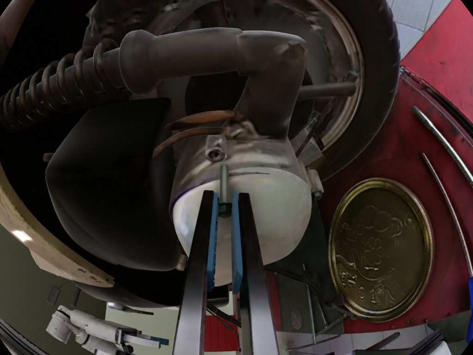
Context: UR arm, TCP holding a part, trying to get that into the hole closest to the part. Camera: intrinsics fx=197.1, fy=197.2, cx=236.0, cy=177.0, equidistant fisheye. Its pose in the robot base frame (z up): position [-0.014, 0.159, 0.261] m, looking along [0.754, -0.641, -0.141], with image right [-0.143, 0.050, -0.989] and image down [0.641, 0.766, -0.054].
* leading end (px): (224, 166)
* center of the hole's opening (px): (215, 155)
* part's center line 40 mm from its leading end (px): (224, 215)
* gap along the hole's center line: 7 mm
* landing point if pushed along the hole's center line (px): (224, 159)
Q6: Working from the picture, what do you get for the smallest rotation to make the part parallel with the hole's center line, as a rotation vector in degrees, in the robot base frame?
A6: [0, 0, 0]
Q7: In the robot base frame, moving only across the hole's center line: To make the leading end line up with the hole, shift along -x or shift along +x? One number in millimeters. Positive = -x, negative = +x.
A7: 3
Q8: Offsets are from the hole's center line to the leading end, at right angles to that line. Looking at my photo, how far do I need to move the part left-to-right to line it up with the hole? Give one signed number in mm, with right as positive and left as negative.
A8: -7 mm
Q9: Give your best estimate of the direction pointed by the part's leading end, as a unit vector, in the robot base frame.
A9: [0.00, -1.00, -0.01]
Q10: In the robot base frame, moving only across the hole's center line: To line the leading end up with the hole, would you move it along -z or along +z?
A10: +z
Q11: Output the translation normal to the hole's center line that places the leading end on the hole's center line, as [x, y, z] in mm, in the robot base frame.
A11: [-3.5, 0.0, 7.1]
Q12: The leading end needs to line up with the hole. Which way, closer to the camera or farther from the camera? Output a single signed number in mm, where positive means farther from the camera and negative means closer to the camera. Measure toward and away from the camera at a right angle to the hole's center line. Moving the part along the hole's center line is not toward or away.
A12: -4
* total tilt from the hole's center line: 0 deg
